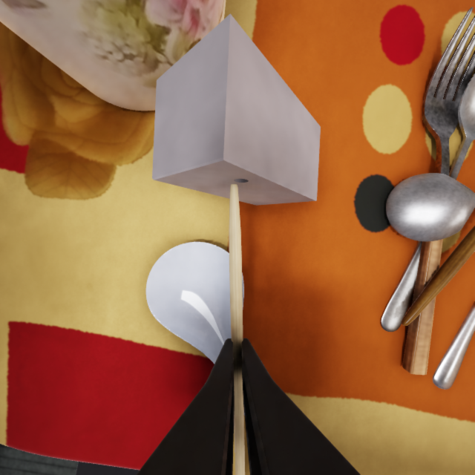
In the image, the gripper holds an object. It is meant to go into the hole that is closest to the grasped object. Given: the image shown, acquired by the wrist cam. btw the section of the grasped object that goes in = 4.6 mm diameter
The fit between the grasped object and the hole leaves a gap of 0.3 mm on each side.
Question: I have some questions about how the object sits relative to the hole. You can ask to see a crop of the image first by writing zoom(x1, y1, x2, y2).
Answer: zoom(190, 160, 290, 260)
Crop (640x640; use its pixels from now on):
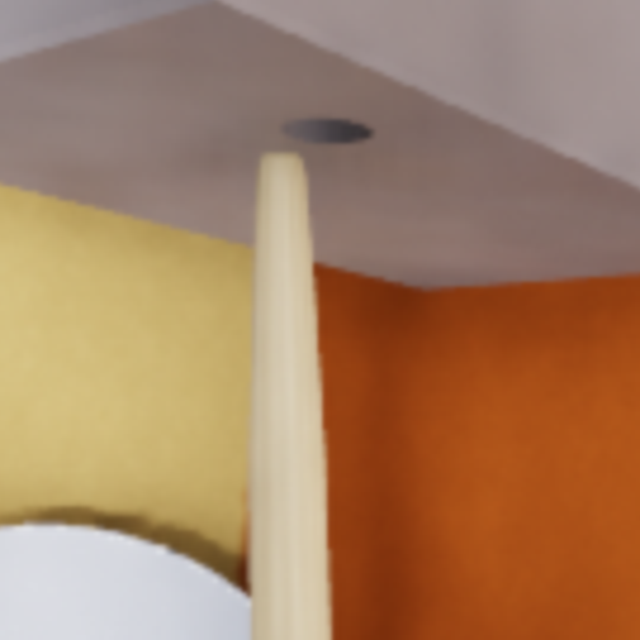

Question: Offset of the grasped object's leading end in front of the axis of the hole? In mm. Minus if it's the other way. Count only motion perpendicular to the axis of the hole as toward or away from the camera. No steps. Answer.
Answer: -2.1

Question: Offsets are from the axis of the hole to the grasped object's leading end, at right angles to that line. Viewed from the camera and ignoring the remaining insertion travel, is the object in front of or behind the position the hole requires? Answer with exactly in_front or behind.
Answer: behind

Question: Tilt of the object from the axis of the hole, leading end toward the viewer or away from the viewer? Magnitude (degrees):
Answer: 15.1° toward

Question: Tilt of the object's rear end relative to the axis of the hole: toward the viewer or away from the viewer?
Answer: Away

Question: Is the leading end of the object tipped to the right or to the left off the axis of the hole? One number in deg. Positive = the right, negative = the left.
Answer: -3.9

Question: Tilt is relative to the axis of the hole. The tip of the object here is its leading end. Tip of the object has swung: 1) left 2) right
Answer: 1
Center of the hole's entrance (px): (326, 131)
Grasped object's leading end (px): (280, 152)
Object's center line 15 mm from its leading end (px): (286, 409)
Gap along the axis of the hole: 0.8 mm
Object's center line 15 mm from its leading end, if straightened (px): (268, 414)
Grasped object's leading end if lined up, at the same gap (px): (325, 145)
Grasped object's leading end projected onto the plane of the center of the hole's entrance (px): (281, 139)
